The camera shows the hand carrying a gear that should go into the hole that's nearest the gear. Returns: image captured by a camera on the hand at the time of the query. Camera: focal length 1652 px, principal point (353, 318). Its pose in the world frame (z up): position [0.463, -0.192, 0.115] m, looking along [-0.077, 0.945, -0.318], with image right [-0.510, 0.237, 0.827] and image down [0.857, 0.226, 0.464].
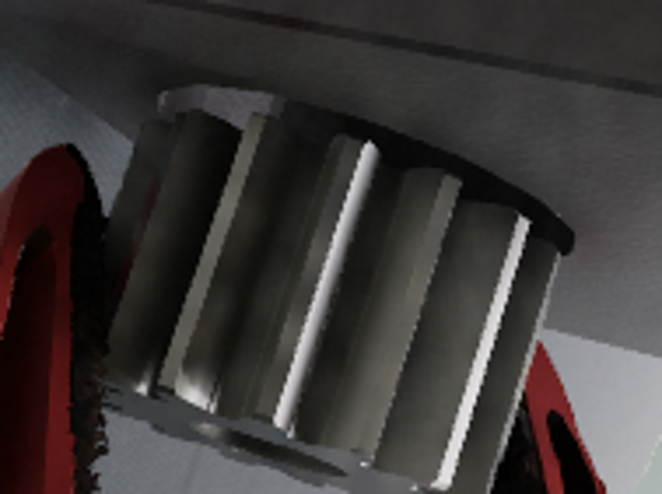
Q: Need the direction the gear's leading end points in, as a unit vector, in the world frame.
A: [-0.97, 0.04, -0.24]

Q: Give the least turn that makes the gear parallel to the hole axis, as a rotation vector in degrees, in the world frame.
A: [-1, 2, 2]

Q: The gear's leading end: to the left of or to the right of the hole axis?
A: Left

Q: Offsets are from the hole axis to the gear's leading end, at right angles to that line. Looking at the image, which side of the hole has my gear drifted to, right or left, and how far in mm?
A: Left, 0.6 mm

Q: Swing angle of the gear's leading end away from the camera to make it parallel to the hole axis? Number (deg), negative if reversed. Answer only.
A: -3

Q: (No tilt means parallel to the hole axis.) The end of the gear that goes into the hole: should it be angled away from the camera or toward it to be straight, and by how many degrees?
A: Toward the camera, 3°

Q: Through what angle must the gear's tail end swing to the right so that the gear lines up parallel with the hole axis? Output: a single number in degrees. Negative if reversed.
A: -1

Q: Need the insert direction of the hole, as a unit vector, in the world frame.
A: [-0.98, 0.00, -0.21]
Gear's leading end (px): (350, 201)
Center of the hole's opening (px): (365, 179)
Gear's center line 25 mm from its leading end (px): (269, 447)
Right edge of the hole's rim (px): (572, 252)
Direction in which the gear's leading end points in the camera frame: [0.30, -0.93, 0.19]
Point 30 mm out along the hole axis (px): (263, 469)
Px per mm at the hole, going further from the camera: 2.3
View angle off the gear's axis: 75°
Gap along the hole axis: 3.0 mm
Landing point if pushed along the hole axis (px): (360, 172)
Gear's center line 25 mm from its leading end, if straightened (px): (264, 446)
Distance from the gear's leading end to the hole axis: 2.2 mm
